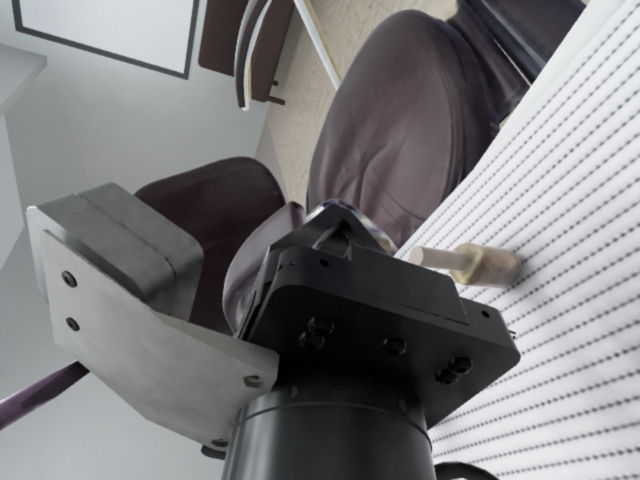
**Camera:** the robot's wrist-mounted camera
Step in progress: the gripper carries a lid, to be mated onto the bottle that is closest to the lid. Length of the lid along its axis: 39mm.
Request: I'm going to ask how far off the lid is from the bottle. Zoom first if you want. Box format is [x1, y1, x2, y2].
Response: [320, 140, 490, 310]
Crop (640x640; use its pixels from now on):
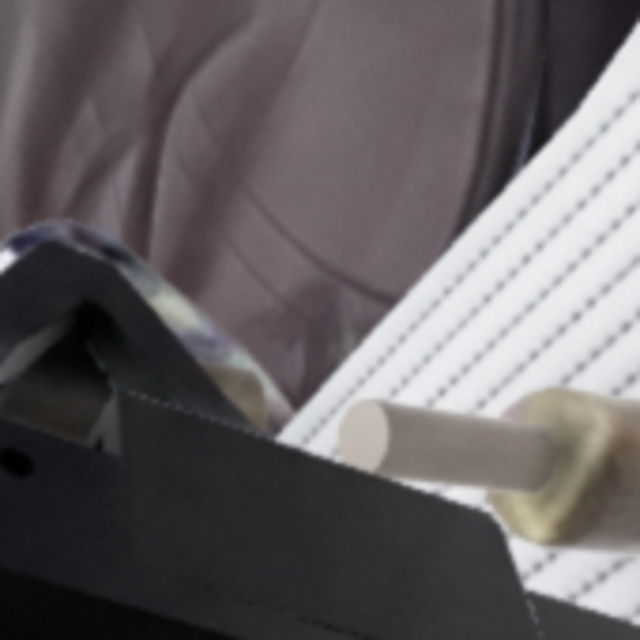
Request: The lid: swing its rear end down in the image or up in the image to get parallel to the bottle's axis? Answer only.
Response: down
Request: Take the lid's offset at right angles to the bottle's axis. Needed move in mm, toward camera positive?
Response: -4.8 mm
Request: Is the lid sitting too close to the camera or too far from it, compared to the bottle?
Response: Too close
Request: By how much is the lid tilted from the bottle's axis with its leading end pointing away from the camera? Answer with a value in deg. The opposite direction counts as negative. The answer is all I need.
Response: -5
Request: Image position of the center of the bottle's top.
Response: (361, 437)
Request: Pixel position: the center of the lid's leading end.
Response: (239, 424)
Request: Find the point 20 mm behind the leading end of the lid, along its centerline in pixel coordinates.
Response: (112, 395)
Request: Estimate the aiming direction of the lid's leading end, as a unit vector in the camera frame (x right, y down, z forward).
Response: [0.92, 0.20, 0.32]
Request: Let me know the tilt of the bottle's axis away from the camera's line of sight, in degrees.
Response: 50
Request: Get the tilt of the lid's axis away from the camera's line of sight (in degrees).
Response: 61
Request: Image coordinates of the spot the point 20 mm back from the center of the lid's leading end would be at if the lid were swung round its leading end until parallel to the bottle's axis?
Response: (116, 408)
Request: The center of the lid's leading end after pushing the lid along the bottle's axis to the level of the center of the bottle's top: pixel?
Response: (382, 442)
